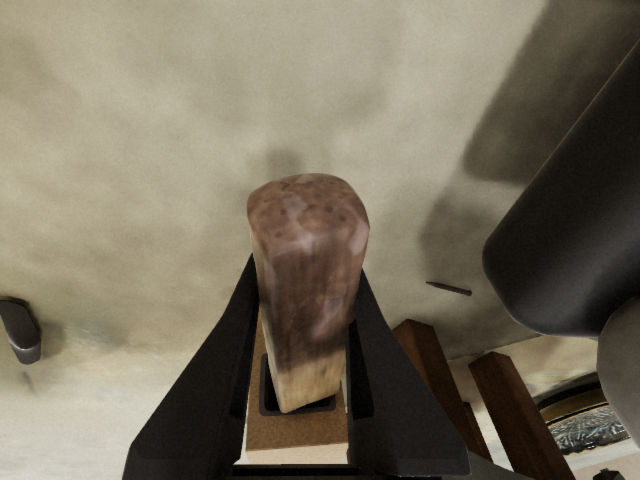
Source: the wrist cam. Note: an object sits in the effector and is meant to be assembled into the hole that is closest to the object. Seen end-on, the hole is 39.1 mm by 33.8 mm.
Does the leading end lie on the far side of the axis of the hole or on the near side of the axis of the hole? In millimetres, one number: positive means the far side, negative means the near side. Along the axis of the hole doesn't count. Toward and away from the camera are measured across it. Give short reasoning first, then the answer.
Leading end at (303,378), hole at (296,380)
Gap along the axis ≈ 2.2 mm
Pushed straight in, it lands at (303,380)
Its miss has a component of 0.1 px to the far side
Scale that way ≈ 1.62 px/mm
Offset = 0.1 / 1.62 = 0.1 mm
Answer: +0.1
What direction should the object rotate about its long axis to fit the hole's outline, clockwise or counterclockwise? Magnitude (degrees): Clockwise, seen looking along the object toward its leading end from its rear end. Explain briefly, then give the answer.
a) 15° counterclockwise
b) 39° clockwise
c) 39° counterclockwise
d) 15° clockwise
Across its leading end, its midline runs from (274,389) to (330,369)
Matched to the hole, that would run from (273,381) to (332,376)
So it's rolled about 15° counterclockwise
Answer: d
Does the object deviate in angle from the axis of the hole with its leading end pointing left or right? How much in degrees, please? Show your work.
Leading end at (303,378)
50 mm back along its center line: (303,341)
If it were straight, that would be at (305,336)
The difference has a component of 1.6 px left
At about 1.98 px/mm, that's 1.6 / 1.98 = 0.8 mm
Its rear end leans asin(0.8 / 50) = 1° that way, so its leading end points right
Answer: Right, 1°
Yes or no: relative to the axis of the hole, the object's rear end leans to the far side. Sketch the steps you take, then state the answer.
Leading end at (303,378)
50 mm back along its center line: (303,341)
If it were straight, that would be at (305,336)
The difference has a component of 5.0 px to the near side
At about 1.79 px/mm, that's 5.0 / 1.79 = 2.8 mm
Its rear end leans asin(2.8 / 50) = 3° that way, so its leading end points to the far side
Answer: No
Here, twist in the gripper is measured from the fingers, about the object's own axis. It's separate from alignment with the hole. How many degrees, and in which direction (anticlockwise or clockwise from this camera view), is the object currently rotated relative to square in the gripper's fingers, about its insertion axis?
19°, anticlockwise
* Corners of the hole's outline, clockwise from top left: (265,356), (325,353), (331,406), (263,411)
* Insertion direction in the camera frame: [-0.06, 0.72, 0.69]
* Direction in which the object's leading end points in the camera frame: [-0.04, 0.68, 0.73]
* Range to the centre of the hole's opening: 22.3 cm
